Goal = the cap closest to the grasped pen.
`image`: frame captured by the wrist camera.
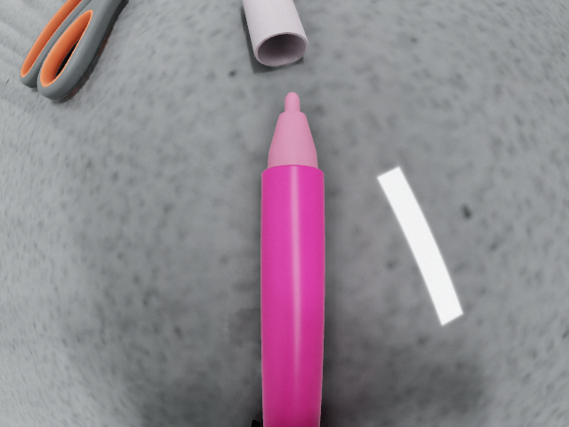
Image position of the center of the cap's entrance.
[281, 50]
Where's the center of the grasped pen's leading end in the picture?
[292, 94]
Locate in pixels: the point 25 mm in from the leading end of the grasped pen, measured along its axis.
[292, 182]
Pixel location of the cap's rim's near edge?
[277, 34]
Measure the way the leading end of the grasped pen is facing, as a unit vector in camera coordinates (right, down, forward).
[0.00, -0.99, 0.11]
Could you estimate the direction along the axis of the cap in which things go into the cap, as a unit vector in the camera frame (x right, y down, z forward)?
[-0.21, -0.97, 0.13]
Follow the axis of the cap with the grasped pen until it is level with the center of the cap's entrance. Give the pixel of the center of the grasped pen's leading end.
[281, 54]
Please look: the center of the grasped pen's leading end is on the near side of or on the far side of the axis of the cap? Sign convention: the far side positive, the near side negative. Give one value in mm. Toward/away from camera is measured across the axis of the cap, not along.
1.8
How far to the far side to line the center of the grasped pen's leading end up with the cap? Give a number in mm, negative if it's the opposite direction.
-1.8
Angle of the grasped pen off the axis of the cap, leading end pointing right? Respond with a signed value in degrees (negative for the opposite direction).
12
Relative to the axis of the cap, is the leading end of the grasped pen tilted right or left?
right
